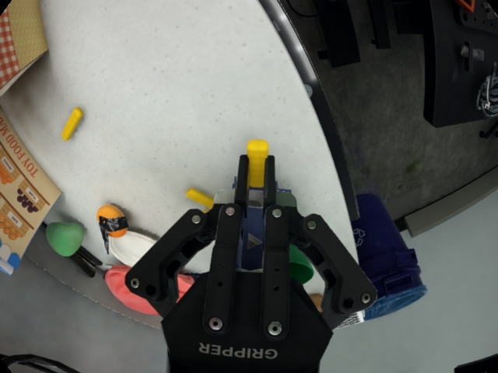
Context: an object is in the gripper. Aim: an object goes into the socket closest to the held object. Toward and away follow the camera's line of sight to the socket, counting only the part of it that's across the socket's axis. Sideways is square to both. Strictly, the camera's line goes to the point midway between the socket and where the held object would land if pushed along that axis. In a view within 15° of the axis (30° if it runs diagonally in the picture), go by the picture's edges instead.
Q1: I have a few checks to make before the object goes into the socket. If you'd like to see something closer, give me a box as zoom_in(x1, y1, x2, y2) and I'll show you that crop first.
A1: zoom_in(210, 130, 310, 230)
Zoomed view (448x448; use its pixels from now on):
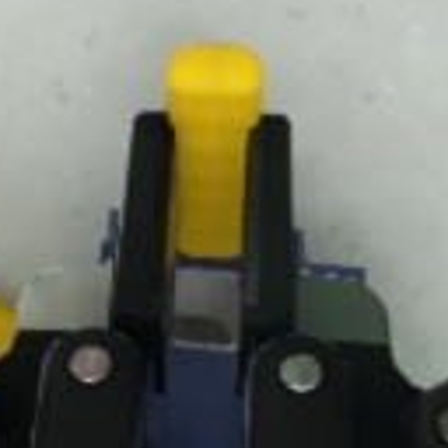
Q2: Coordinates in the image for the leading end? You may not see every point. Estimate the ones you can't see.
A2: (211, 242)
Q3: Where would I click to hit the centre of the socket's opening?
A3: (206, 308)
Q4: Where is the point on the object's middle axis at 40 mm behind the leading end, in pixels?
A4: (215, 84)
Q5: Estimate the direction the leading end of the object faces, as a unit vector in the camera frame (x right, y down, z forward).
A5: [0.02, 0.55, 0.84]
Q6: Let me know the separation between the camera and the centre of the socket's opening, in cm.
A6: 16.3 cm
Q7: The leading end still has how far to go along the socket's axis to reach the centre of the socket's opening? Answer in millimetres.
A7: 3.7 mm
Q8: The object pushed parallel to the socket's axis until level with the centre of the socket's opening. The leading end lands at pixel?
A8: (209, 249)
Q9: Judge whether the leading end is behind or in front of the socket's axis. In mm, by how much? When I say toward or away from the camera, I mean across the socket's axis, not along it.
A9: Behind, 10.5 mm
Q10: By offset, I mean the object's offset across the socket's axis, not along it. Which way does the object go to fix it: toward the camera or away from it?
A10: Toward the camera, 10.5 mm.
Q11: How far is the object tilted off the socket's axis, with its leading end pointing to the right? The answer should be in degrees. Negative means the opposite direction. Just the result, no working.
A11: +11
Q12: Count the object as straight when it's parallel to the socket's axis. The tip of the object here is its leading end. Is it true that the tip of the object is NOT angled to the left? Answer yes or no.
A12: yes
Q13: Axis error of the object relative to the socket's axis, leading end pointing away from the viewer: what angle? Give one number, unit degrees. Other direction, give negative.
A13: -10
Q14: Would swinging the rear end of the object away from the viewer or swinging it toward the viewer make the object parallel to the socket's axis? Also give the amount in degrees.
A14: Toward, 10°
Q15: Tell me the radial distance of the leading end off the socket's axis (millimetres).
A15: 11.1 mm
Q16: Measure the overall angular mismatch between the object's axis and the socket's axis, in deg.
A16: 15°
